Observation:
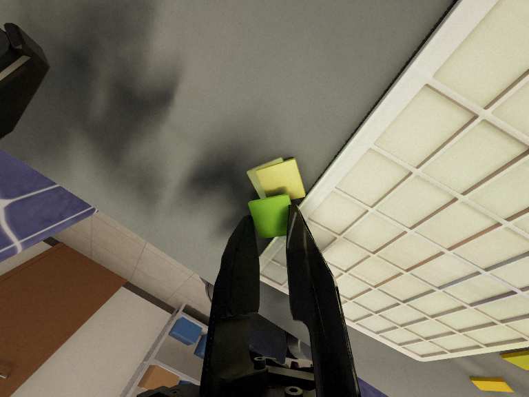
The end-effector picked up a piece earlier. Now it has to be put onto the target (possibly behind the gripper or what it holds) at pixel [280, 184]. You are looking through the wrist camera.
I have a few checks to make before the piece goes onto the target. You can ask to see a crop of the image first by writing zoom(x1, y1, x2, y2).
zoom(190, 130, 330, 270)
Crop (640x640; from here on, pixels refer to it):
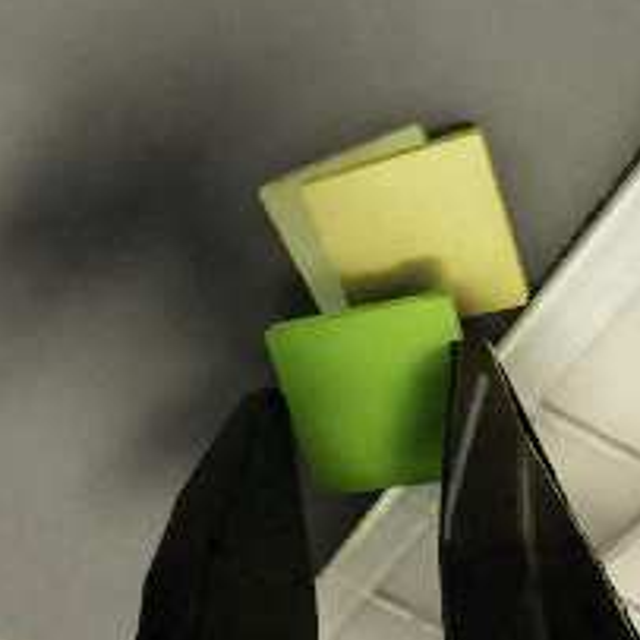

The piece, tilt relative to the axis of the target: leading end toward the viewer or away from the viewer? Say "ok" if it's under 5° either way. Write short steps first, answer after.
Leading end at [382, 394]
10 mm back along its center line: [365, 426]
If it were straight, that would be at [368, 440]
The difference has a component of 10.9 px toward the viewer
At about 5.77 px/mm, that's 10.9 / 5.77 = 1.9 mm
Its back end leans asin(1.9 / 10) = 11° that way, so its leading end points away from the viewer
Final answer: Away

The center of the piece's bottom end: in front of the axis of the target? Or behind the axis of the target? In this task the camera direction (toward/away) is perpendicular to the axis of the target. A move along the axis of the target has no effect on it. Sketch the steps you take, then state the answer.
Leading end at [382, 394], target at [414, 246]
Gap along the axis ≈ 13.1 mm
Pushed straight on, it lands at [396, 344]
Its miss has a component of 98.9 px away from the viewer
Scale that way ≈ 5.69 px/mm
Offset = 98.9 / 5.69 = 17.4 mm
Final answer: Behind

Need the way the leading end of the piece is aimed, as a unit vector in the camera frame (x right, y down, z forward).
[0.27, -0.31, 0.91]
